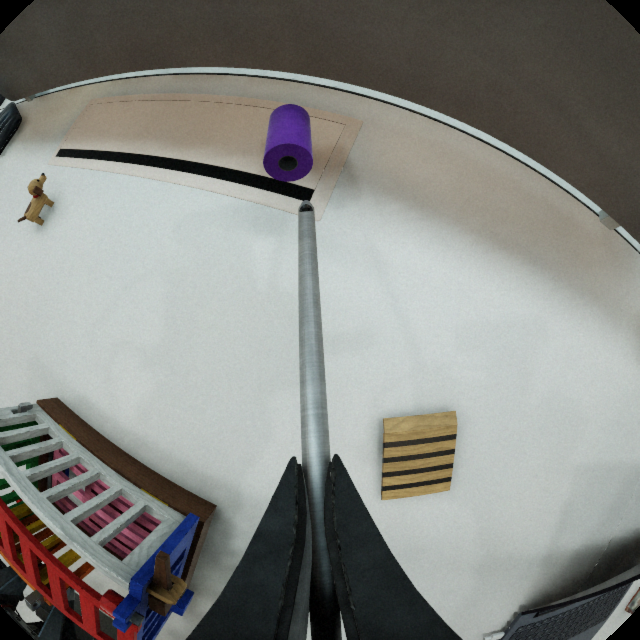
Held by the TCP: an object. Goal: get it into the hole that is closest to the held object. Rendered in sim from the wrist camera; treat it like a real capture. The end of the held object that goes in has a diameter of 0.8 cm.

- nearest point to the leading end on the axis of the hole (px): (286,202)
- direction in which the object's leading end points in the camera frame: [-0.05, -0.82, 0.57]
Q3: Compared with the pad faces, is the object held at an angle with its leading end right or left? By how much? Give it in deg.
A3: 0°
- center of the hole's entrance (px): (288,163)
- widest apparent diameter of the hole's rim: 18 px
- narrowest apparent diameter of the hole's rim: 14 px
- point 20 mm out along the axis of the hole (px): (287,184)
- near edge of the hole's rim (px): (287,156)
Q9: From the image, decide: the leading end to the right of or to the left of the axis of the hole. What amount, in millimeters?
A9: right, 10 mm
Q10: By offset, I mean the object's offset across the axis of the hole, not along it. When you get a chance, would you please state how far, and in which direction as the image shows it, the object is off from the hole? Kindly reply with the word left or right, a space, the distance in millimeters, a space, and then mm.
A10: right 10 mm
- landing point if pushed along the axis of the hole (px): (304,164)
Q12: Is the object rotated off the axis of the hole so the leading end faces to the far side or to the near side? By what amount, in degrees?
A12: far side, 11°
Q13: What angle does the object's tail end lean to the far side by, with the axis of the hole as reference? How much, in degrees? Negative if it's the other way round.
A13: -11
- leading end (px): (306,203)
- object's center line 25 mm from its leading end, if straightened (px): (307,240)
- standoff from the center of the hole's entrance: 35 mm
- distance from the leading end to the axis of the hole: 10 mm
